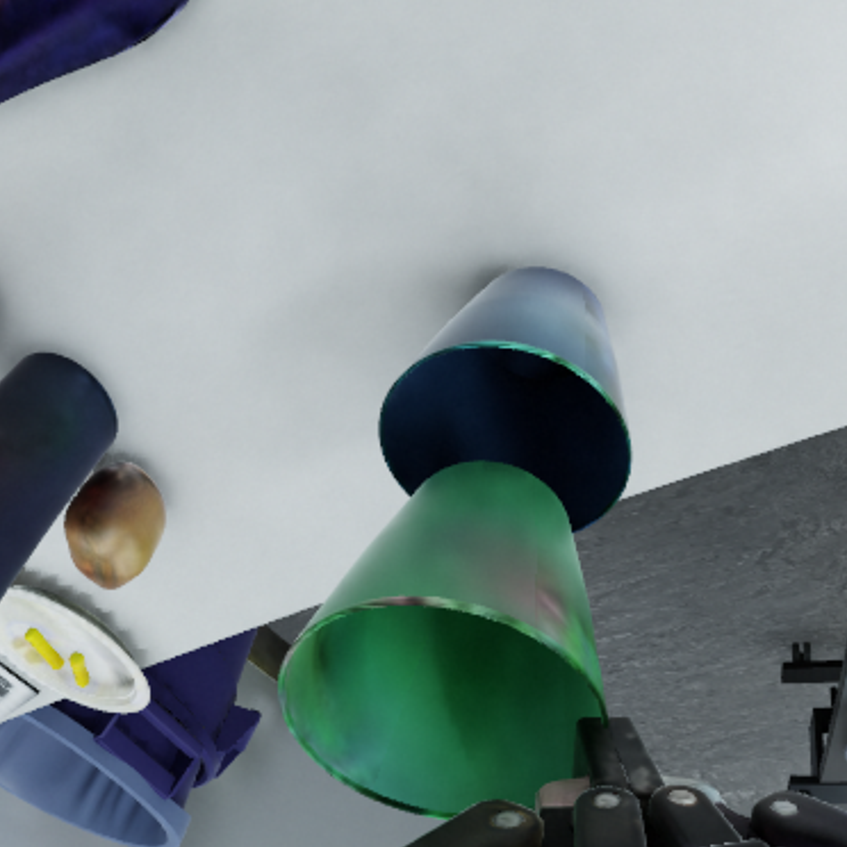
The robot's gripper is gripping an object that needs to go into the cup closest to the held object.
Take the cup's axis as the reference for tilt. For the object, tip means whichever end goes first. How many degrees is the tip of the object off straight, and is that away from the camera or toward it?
11°, away from the camera
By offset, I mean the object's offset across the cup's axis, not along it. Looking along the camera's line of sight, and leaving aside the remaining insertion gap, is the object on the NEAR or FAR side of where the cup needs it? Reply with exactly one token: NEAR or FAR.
FAR
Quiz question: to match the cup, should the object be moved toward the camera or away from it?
Toward it
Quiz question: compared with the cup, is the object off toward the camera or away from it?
Away from it
